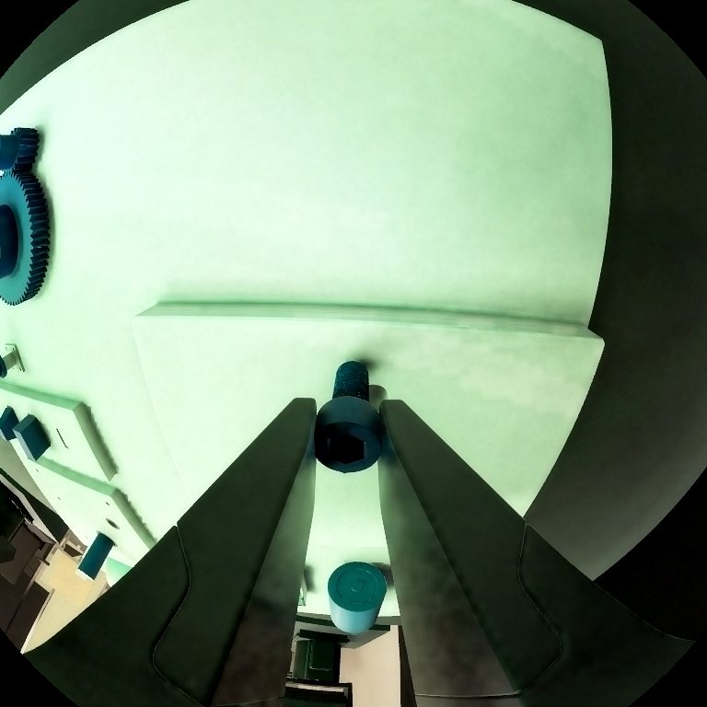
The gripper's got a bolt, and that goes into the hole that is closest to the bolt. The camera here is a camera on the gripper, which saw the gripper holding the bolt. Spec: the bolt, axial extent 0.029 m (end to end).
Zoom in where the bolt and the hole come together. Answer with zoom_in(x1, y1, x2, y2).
zoom_in(280, 250, 490, 460)
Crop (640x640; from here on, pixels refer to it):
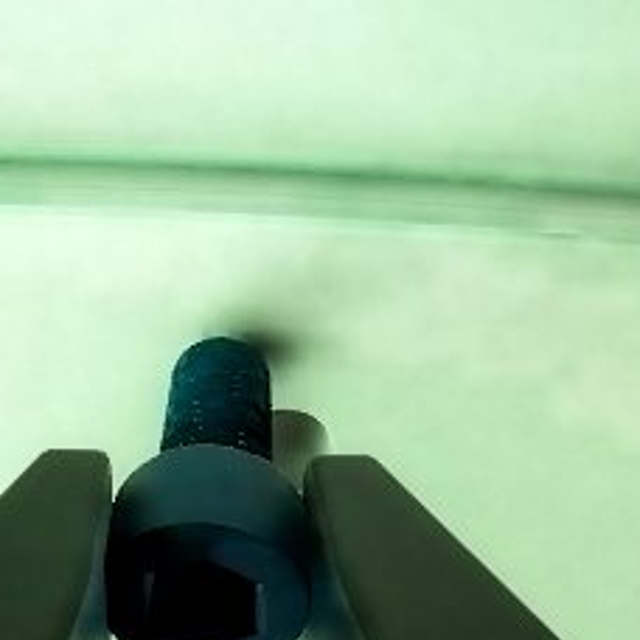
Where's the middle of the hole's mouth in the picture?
(284, 452)
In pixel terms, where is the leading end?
(221, 377)
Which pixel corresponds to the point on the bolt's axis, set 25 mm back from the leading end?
(202, 573)
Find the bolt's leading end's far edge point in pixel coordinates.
(222, 419)
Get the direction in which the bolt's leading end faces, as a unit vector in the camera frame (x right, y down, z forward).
[0.04, -0.43, 0.90]
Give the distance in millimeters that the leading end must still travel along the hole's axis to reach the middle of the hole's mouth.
3.0 mm
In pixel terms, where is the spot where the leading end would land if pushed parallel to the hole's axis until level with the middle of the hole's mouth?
(222, 360)
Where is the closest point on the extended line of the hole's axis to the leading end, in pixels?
(284, 471)
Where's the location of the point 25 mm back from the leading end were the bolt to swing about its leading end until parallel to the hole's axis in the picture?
(208, 573)
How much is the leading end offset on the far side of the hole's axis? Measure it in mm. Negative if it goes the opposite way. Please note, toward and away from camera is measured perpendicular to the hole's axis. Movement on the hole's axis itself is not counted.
-9.6
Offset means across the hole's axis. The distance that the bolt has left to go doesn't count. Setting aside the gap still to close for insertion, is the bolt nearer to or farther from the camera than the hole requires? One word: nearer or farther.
nearer
